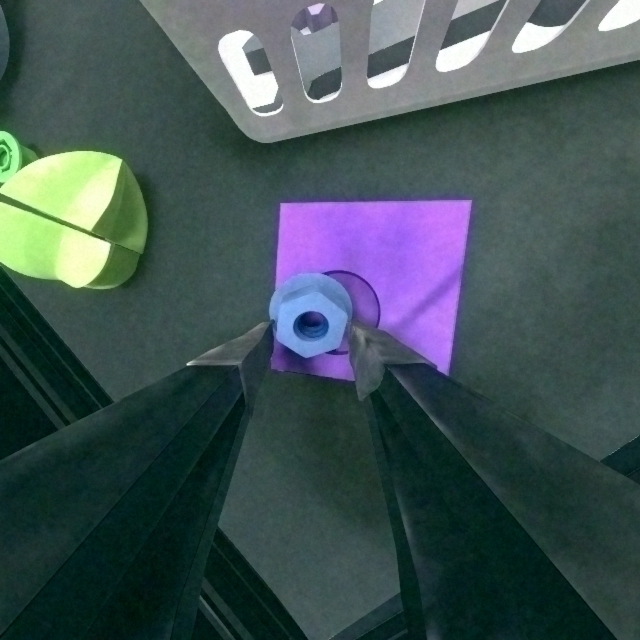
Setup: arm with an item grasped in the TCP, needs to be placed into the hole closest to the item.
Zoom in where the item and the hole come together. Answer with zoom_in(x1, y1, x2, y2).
zoom_in(230, 190, 450, 410)
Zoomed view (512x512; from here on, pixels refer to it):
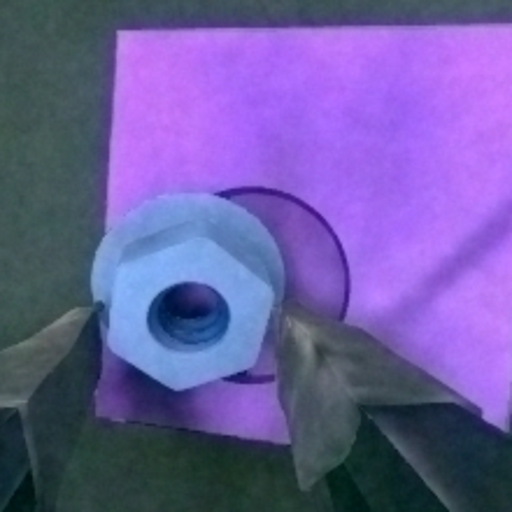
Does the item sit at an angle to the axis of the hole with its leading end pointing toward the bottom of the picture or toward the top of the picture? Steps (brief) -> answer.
Leading end at (189, 286)
10 mm back along its center line: (189, 313)
If it were straight, that would be at (175, 288)
The difference has a component of 25.4 px toward the bottom of the picture
At about 6.36 px/mm, that's 25.4 / 6.36 = 4.0 mm
Its rear end leans asin(4.0 / 10) = 24° that way, so its leading end points toward the top of the picture
Final answer: Up
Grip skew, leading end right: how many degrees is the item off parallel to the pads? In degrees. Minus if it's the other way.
1
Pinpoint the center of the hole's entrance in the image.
(247, 286)
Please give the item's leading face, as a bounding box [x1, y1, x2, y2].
[93, 191, 282, 364]
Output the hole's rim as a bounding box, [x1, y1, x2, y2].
[152, 186, 349, 383]
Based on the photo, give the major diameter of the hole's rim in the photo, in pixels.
198 px
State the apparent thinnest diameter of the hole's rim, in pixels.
197 px
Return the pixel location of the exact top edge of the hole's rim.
(248, 186)
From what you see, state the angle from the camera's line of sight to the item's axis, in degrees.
25°
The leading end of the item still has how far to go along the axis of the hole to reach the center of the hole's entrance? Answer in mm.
Can't tell exactly from nearly end-on: probably 0 to 11 mm. A side view would settle it.
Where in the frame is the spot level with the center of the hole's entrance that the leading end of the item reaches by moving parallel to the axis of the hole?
(199, 285)
